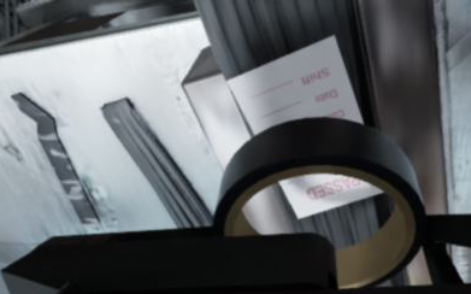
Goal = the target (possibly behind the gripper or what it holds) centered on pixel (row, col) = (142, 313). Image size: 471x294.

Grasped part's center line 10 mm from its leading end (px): [319, 218]
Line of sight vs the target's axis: 26°
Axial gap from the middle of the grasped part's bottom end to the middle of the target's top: 54 mm
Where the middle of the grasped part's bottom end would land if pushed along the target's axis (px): [318, 145]
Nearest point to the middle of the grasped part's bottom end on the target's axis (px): [312, 198]
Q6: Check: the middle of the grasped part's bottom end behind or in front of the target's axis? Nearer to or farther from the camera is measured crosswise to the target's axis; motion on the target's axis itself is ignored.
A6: Behind
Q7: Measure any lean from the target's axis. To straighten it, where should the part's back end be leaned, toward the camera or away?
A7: It should be leaned toward the camera.
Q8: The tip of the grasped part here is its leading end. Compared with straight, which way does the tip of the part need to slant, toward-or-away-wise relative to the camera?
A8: Away from the camera
